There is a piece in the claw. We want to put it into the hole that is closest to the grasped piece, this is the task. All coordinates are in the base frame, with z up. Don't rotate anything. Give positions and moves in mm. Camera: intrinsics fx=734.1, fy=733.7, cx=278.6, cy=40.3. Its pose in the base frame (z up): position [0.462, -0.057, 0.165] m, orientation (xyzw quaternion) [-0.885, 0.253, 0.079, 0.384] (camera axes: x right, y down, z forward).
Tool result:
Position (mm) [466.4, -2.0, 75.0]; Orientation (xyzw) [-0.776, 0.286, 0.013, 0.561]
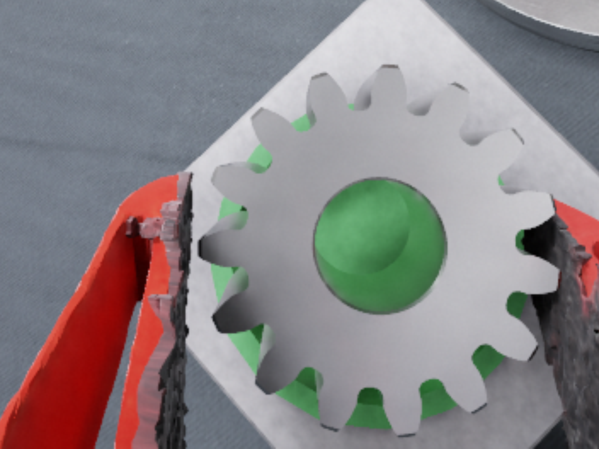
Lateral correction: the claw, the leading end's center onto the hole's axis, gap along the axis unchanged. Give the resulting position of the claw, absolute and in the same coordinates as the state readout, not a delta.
[464.8, -7.1, 71.3]
